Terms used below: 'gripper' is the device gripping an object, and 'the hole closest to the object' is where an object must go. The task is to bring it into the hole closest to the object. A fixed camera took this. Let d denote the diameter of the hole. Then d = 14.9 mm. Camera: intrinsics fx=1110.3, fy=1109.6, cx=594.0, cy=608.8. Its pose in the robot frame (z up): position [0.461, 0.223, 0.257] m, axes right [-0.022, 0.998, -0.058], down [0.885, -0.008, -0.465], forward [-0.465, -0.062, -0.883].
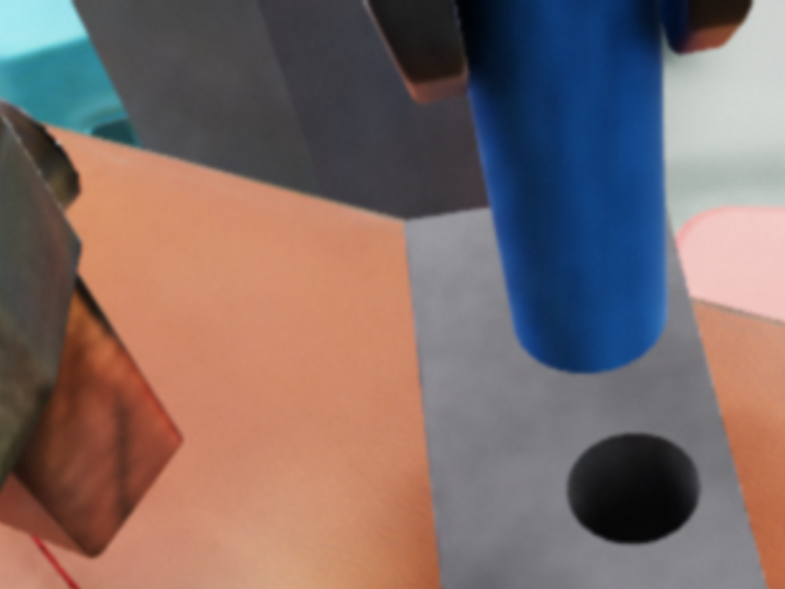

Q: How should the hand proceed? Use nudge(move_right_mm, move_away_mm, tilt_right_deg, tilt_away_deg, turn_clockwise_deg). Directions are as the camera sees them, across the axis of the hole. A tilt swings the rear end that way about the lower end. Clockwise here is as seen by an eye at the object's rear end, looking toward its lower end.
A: nudge(3.2, -1.2, 1, -1, 0)
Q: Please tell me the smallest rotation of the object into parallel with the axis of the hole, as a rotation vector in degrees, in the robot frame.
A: [-1, 1, 0]
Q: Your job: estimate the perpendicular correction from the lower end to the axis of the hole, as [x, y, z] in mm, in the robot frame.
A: [1.0, 3.2, 0.0]
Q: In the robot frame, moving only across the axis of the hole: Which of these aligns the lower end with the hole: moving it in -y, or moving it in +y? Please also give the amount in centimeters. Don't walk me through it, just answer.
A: 0.3 cm +y
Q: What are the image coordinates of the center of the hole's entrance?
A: (633, 487)
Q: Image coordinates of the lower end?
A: (590, 320)
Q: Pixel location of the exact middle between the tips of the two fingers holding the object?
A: (589, 64)
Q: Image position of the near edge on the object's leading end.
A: (594, 380)
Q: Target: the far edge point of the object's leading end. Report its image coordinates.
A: (587, 264)
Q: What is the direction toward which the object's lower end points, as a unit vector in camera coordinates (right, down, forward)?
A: [0.07, 0.48, 0.88]
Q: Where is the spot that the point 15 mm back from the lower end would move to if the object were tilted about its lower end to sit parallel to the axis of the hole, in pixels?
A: (578, 189)
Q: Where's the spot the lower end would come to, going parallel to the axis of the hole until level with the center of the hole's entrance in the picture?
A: (604, 480)
